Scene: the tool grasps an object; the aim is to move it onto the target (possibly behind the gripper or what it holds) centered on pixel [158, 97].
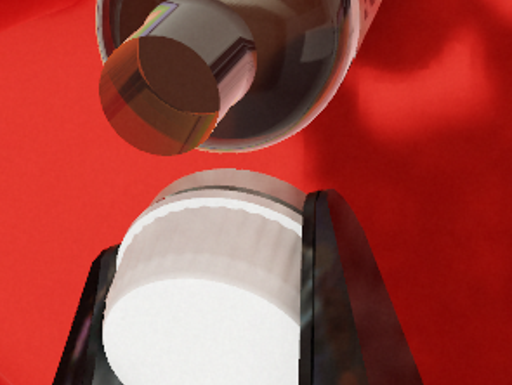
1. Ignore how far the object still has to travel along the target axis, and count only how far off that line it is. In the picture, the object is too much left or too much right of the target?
Too much right
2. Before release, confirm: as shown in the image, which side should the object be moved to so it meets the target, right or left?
Left
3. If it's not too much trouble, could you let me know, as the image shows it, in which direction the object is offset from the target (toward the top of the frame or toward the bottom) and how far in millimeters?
Toward the bottom of the frame, 9.1 mm
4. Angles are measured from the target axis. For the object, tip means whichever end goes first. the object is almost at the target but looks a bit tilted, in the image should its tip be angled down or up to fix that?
its tip should be angled down.
